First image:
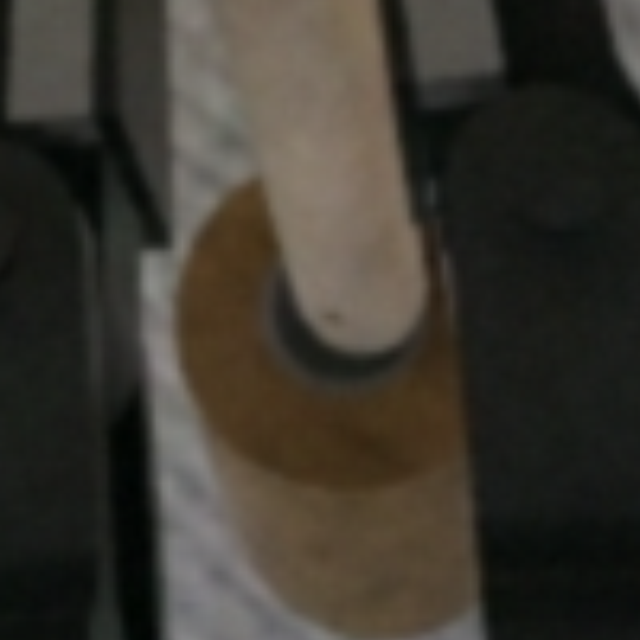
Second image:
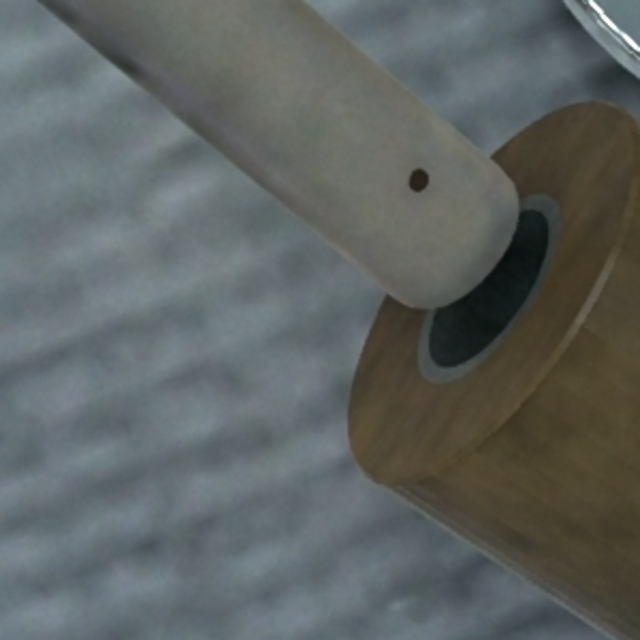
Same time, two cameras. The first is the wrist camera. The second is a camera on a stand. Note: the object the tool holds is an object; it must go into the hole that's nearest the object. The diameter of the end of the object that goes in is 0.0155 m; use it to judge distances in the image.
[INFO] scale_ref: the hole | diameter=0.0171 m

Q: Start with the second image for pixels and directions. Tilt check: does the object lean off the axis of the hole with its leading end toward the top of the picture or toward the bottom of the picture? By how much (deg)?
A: Down, 5 degrees
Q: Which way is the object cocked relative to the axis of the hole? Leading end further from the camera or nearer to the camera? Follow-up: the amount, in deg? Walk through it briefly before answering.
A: If it were straight, the object would be seen about 67° from end-on
It's seen about 60° from end-on
Its tail end leans 67 - 60 = 7° nearer to the camera, so its leading end points further from the camera
So: Further, 7 degrees
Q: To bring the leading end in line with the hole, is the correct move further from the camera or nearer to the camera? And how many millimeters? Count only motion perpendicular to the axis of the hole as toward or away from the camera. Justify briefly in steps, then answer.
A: The second image: leading end at (467, 250), hole at (488, 288)
The first image: leading end at (361, 289), hole at (343, 307)
Let g be the gap along the axis, d the offset away from the second image's camera, and s the offset downward in the second image
s ≈ -1.8 mm
In the second image it looks 3.6 mm out along the axis: 0.92 g + 0.4 d = 3.6
In the first image it looks 2.5 mm across the axis (right is positive): 0.66 d - 0.75 s = 2.5
Solving: g = 3.2 mm, d = 1.7 mm
So: Nearer, 1.7 mm
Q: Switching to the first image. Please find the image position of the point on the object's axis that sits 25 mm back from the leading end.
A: (343, 207)
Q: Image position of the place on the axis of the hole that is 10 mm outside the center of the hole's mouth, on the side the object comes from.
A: (334, 264)
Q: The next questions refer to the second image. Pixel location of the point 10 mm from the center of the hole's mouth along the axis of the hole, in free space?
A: (406, 232)
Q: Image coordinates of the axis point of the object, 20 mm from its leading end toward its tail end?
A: (322, 128)
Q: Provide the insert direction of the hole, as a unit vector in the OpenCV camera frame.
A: [0.76, 0.52, 0.39]
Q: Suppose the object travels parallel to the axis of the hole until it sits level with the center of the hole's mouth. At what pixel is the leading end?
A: (493, 268)
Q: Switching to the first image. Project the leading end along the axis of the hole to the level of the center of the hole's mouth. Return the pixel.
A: (364, 303)
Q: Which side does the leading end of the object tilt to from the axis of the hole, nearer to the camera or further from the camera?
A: Further
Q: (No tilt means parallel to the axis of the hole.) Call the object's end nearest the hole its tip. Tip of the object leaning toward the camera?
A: No
